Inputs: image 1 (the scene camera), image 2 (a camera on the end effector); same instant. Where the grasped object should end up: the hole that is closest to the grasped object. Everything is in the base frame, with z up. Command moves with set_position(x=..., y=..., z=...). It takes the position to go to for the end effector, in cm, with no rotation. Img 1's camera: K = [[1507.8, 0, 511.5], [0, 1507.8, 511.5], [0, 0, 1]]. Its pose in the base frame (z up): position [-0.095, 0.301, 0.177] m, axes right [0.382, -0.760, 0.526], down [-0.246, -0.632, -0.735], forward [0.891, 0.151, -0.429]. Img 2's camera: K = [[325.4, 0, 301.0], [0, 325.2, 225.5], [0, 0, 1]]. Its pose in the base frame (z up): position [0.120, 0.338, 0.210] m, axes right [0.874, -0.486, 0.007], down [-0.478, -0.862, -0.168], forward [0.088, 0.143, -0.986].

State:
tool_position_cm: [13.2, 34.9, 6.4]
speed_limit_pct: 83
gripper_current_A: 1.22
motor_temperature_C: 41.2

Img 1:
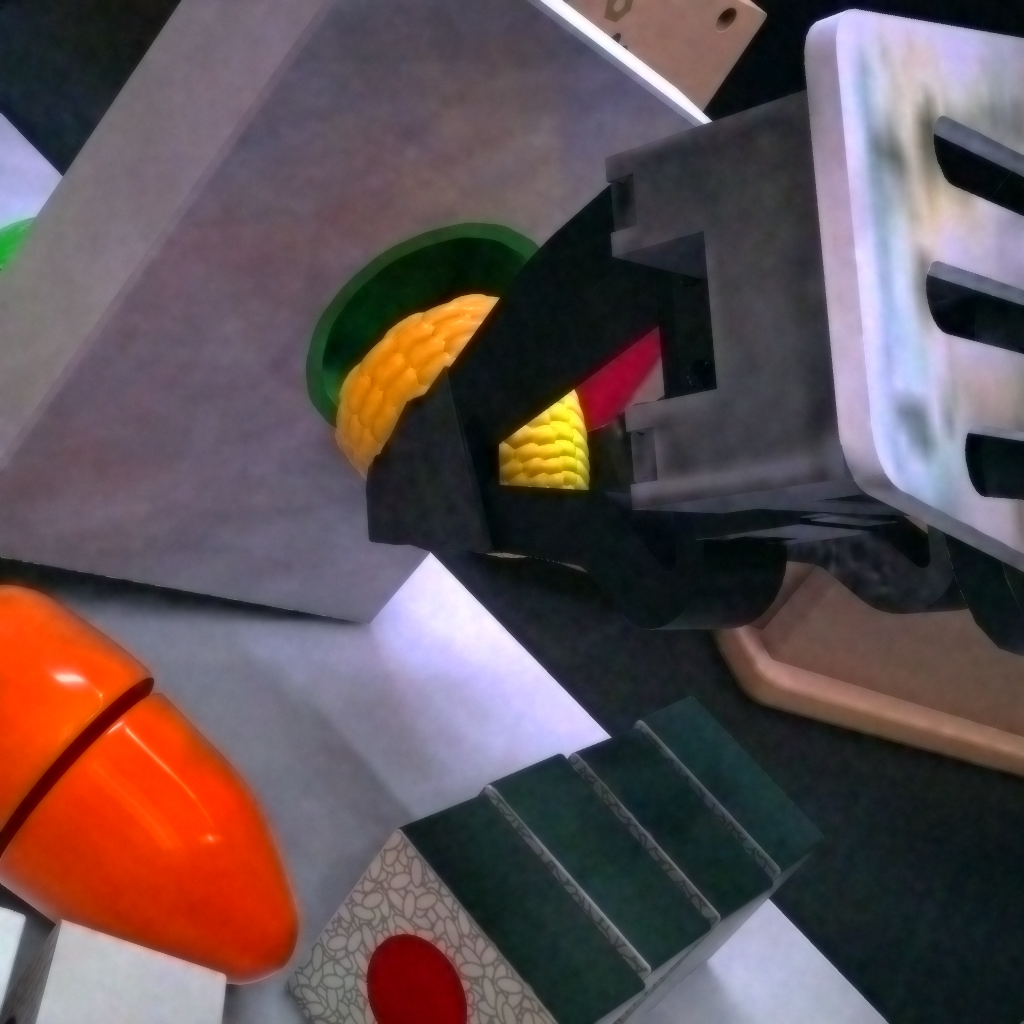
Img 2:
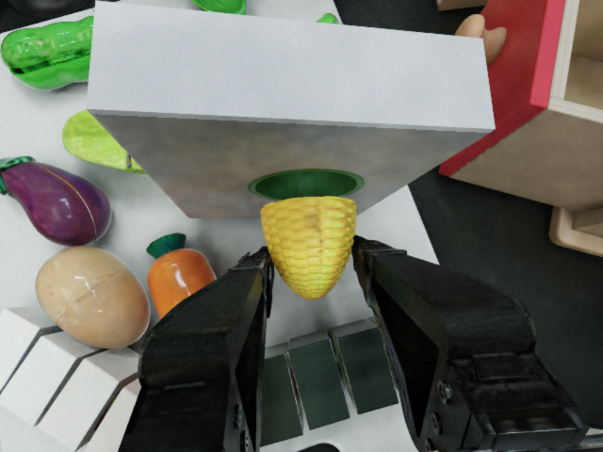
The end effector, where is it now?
[13.2, 34.9, 6.4]
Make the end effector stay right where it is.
set_position(x=13.2, y=34.9, z=6.4)
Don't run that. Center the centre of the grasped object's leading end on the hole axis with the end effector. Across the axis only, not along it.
set_position(x=13.1, y=34.9, z=6.9)
